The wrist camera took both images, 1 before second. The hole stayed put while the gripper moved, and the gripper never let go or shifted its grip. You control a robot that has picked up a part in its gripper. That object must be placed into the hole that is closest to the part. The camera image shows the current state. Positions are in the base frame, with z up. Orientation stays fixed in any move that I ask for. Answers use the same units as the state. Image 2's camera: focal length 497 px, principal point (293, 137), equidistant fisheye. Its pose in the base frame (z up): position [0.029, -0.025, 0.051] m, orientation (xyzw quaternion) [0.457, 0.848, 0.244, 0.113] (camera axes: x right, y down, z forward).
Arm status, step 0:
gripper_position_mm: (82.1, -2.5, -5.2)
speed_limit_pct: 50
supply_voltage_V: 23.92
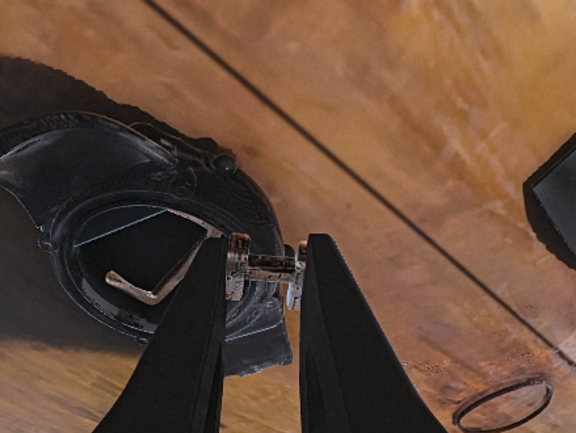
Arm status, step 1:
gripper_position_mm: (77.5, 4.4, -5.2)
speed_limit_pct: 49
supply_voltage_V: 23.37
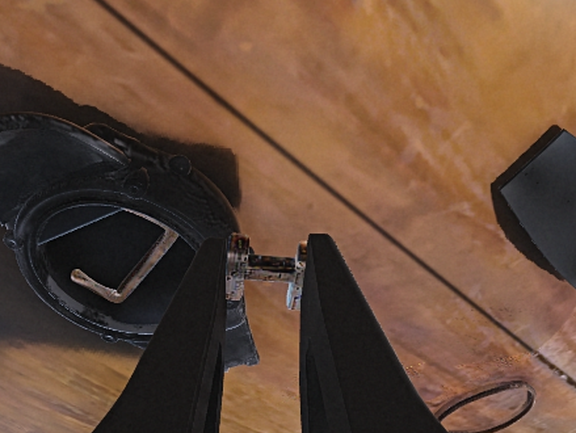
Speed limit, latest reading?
49%

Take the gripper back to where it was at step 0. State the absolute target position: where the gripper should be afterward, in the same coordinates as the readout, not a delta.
(82.1, -2.5, -5.2)
